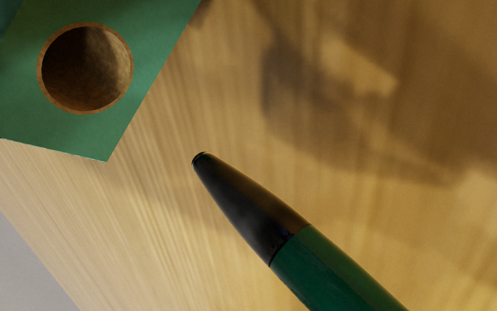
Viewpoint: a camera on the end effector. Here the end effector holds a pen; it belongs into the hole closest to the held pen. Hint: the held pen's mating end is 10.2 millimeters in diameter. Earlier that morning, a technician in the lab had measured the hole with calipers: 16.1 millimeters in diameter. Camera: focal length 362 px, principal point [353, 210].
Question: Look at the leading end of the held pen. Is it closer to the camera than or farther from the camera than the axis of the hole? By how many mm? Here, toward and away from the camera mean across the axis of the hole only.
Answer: 1 mm closer

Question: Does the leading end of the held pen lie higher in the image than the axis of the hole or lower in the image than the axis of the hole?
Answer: Lower

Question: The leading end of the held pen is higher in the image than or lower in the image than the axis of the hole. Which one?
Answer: Lower

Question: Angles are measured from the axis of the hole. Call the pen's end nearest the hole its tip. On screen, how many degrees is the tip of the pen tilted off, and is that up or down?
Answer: 9.3°, up

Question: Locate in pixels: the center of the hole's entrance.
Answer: [90, 71]

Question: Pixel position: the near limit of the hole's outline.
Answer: [50, 44]

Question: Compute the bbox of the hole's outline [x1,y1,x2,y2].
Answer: [41, 26, 130, 110]

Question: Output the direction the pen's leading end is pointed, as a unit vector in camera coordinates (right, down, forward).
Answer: [-0.74, -0.65, 0.19]

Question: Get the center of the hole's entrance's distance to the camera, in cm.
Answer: 8.7 cm

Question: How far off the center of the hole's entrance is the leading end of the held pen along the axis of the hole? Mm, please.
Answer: 29 mm

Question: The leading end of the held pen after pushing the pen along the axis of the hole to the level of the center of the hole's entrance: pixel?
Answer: [78, 79]
